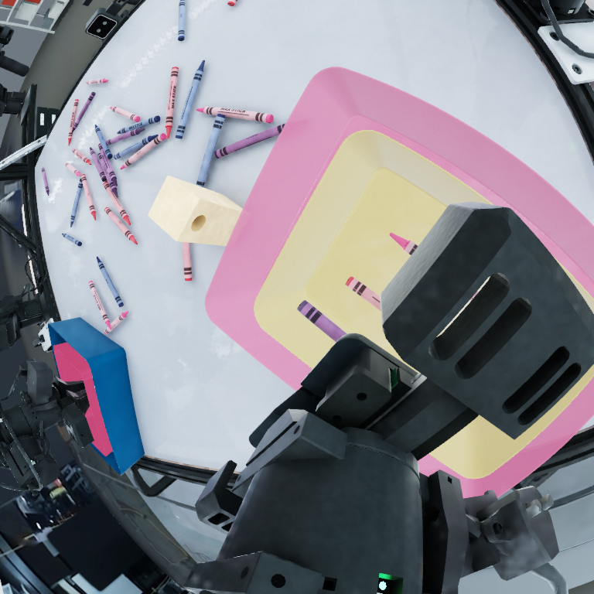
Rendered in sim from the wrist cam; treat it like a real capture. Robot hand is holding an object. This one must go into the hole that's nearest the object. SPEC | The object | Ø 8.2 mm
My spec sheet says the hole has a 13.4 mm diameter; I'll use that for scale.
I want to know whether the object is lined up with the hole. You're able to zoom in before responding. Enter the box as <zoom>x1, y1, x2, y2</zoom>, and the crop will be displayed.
<zoom>180, 140, 420, 380</zoom>
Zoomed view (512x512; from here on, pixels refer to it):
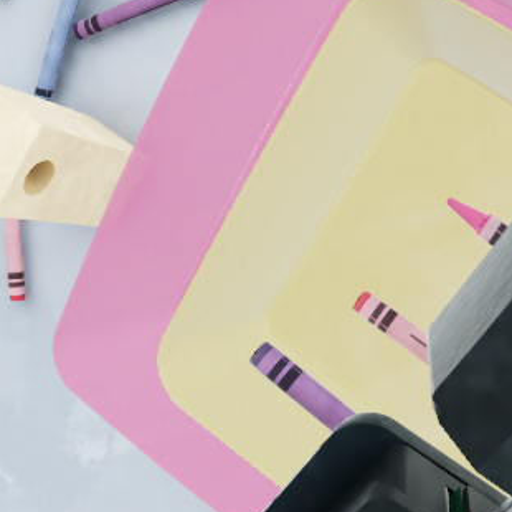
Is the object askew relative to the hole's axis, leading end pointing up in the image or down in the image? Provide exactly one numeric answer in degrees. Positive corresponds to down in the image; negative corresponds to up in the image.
-1
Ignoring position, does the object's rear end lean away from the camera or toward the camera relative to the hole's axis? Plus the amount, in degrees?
away, 3°
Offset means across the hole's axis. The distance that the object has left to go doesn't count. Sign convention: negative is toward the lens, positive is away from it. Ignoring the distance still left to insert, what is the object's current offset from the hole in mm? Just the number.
3.5
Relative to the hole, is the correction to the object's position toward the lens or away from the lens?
Toward the lens
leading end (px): [257, 351]
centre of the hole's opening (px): [39, 178]
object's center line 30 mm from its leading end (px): [339, 418]
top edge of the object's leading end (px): [266, 340]
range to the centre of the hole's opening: 21.2 cm
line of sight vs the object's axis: 82°
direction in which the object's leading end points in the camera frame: [-0.76, -0.63, 0.16]
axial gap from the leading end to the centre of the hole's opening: 92.6 mm
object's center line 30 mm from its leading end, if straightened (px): [340, 417]
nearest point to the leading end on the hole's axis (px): [255, 350]
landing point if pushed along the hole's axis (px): [43, 181]
